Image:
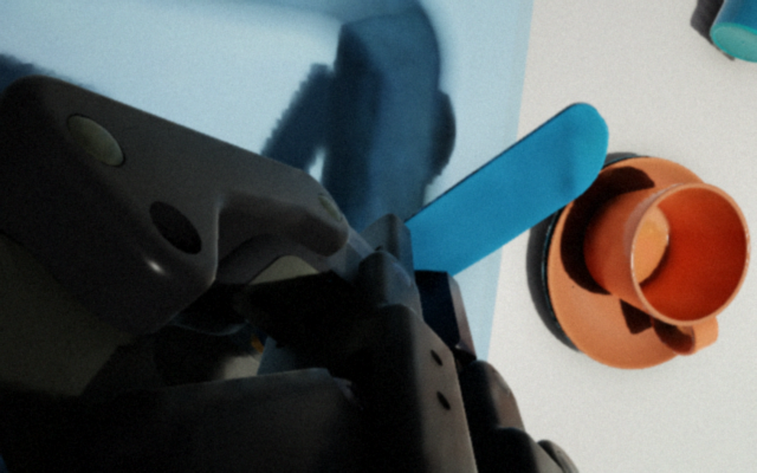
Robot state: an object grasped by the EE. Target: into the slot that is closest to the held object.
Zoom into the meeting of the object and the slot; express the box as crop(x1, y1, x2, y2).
crop(180, 280, 330, 430)
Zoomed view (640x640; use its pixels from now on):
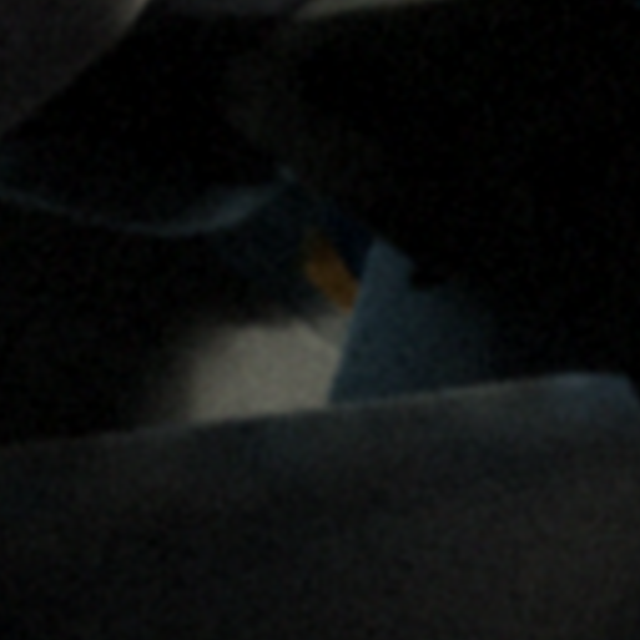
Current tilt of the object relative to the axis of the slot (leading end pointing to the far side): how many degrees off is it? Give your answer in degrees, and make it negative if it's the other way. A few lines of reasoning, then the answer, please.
Leading end at (374, 287)
10 mm back along its center line: (480, 217)
If it were straight, that would be at (476, 200)
The difference has a component of 6.4 px to the near side
At about 8.83 px/mm, that's 6.4 / 8.83 = 0.7 mm
Its back end leans asin(0.7 / 10) = 4° that way, so its leading end points to the far side
So: 4
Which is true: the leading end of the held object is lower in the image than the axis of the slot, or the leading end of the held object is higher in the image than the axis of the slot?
Higher
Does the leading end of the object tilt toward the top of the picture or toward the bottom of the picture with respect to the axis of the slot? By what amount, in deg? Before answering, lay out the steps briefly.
Leading end at (374, 287)
10 mm back along its center line: (480, 217)
If it were straight, that would be at (476, 200)
The difference has a component of 14.9 px toward the bottom of the picture
At about 15.98 px/mm, that's 14.9 / 15.98 = 0.9 mm
Its back end leans asin(0.9 / 10) = 5° that way, so its leading end points toward the top of the picture
So: Up, 5°
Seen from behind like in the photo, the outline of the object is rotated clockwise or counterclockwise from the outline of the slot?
clockwise
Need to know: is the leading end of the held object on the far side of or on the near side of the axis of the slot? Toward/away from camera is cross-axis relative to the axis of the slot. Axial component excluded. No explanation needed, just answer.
Near side
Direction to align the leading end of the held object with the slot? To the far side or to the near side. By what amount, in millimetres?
Far side, 2.3 mm
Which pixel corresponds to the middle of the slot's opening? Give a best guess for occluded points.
(413, 334)
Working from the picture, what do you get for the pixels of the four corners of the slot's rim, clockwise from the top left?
(321, 232), (517, 393), (504, 436), (303, 273)
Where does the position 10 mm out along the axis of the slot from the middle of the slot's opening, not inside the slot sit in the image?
(514, 251)
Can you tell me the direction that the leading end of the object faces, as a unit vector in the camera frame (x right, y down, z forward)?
[-0.74, 0.51, 0.44]
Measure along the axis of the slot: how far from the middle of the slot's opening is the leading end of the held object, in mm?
1.7 mm
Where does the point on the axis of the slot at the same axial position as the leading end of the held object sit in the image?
(429, 321)
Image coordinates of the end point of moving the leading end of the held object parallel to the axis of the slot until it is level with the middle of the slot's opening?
(357, 300)
